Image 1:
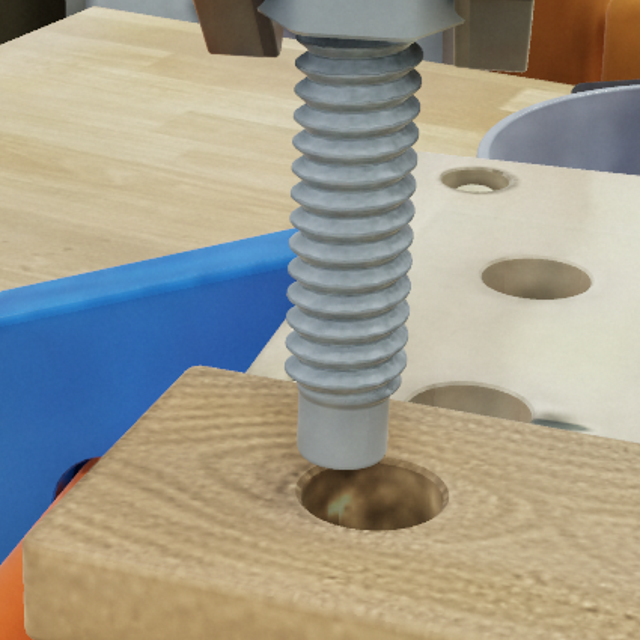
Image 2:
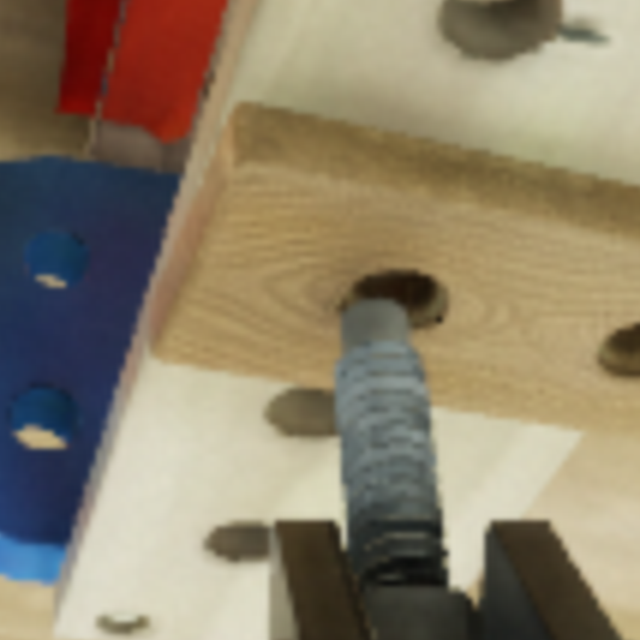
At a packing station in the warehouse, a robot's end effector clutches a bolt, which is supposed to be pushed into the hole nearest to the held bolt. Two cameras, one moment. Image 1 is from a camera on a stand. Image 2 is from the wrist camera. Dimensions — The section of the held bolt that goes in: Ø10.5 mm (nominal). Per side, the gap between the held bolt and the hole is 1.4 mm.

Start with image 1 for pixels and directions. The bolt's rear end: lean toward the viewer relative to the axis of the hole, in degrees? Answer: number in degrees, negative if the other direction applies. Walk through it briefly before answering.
If it were straight, the bolt would be seen about 62° from end-on
It's seen about 64° from end-on
Its rear end leans 64 - 62 = 2° away from the viewer, so its leading end points toward the viewer
Answer: -2
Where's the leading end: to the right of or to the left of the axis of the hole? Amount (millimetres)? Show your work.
Leading end at (341, 452), hole at (372, 492)
Gap along the axis ≈ 3.1 mm
Pushed straight in, it lands at (341, 481)
Its miss has a component of 31.4 px to the left
Scale that way ≈ 10.76 px/mm
Offset = 31.4 / 10.76 = 2.9 mm
Answer: 2.9 mm left
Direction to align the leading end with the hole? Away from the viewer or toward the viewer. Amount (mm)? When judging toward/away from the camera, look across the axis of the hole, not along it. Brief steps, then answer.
Image 1: leading end at (341, 452), hole at (372, 492)
Image 2: leading end at (373, 317), hole at (394, 305)
Let g be the gap along the axis, d the offset away from image 1's camera, and s the offset to the right in image 1
s ≈ -2.9 mm
In image 1 it looks 3.6 mm out along the axis: 0.88 g + 0.48 d = 3.6
In image 2 it looks 1.2 mm out along the axis: 0.79 g - 0.6 d + 0.07 s = 1.2
Solving: g = 3.1 mm, d = 1.8 mm
Answer: 1.8 mm toward
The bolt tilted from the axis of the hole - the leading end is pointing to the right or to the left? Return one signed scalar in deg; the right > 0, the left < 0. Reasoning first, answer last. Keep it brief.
Leading end at (341, 452)
30 mm back along its center line: (355, 146)
If it were straight, that would be at (348, 148)
The difference has a component of 6.4 px to the right
At about 11.28 px/mm, that's 6.4 / 11.28 = 0.6 mm
Its rear end leans asin(0.6 / 30) = 1° that way, so its leading end points to the left
Answer: -1
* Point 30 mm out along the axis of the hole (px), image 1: (380, 188)
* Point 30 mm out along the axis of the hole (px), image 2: (412, 514)
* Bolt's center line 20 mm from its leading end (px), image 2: (387, 453)
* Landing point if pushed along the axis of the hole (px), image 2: (372, 297)
